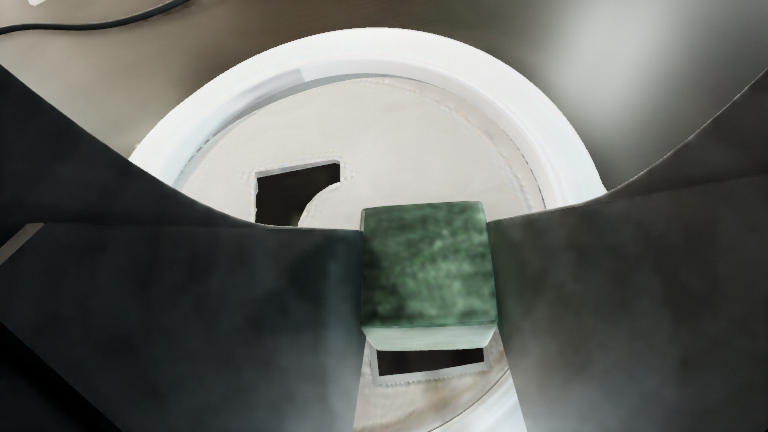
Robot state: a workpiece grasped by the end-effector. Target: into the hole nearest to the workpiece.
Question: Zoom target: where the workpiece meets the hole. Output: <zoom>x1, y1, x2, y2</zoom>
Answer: <zoom>260, 142, 550, 432</zoom>
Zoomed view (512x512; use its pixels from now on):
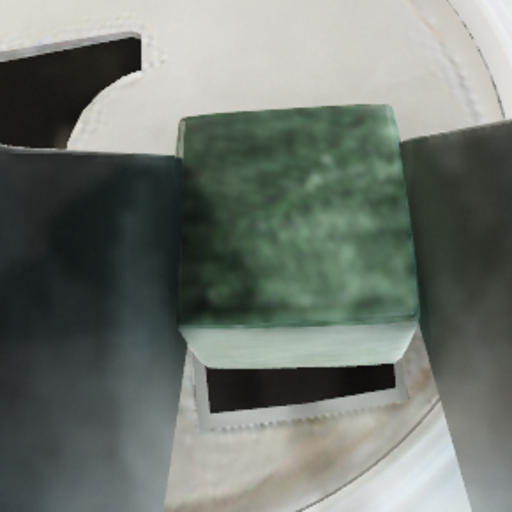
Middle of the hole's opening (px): [288, 316]
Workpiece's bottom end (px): [295, 273]
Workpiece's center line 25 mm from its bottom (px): [290, 219]
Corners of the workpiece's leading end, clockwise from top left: [204, 193], [380, 184], [401, 366], [203, 371]
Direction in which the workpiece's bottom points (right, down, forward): [0.12, 0.45, 0.88]
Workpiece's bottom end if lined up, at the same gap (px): [285, 293]
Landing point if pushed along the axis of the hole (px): [297, 298]
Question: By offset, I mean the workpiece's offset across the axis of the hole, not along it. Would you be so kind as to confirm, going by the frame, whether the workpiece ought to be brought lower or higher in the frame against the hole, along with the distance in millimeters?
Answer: Lower, 3.1 mm
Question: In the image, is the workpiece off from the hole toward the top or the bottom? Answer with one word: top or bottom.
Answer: top
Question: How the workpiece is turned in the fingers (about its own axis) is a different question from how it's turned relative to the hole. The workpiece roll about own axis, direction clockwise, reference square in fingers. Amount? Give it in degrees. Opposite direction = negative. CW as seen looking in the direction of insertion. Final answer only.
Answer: 0.6
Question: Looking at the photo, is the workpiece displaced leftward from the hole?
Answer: No
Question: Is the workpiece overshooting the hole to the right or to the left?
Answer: right
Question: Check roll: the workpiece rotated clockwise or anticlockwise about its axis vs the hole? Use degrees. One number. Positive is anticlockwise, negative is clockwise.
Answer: -7.5
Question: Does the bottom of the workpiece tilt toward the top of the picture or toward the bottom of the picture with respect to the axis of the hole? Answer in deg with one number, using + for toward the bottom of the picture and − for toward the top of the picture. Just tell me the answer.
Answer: 1.3
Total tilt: 1.6 degrees
